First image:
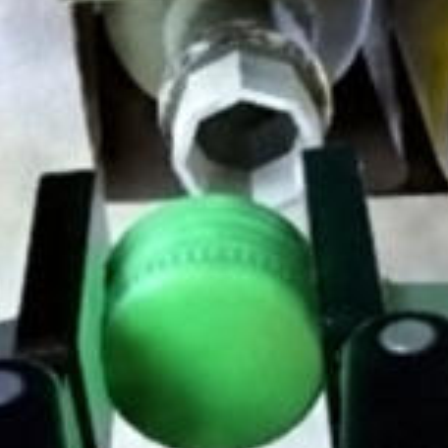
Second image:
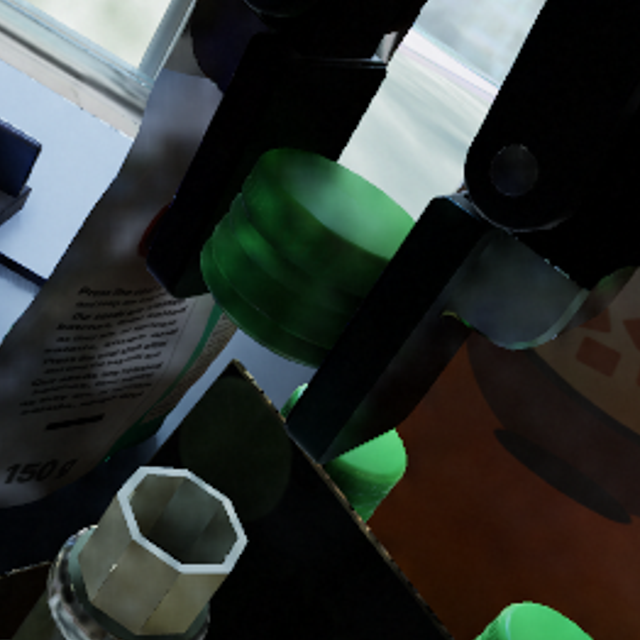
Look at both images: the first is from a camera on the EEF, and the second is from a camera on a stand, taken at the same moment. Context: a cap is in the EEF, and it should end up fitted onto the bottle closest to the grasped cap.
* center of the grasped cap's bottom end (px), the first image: (212,287)
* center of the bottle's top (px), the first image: (248,156)
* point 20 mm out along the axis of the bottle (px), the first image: (253,225)
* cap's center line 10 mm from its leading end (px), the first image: (213,333)
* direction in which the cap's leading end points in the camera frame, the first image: [-0.01, -0.50, 0.87]
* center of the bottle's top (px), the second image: (185,517)
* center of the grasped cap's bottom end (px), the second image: (283,309)
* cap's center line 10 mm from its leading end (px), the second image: (323,249)
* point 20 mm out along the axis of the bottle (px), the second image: (252,419)
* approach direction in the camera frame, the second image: [-0.51, 0.74, 0.44]
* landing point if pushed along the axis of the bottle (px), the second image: (164,490)
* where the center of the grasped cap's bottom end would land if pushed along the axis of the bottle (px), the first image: (209,158)
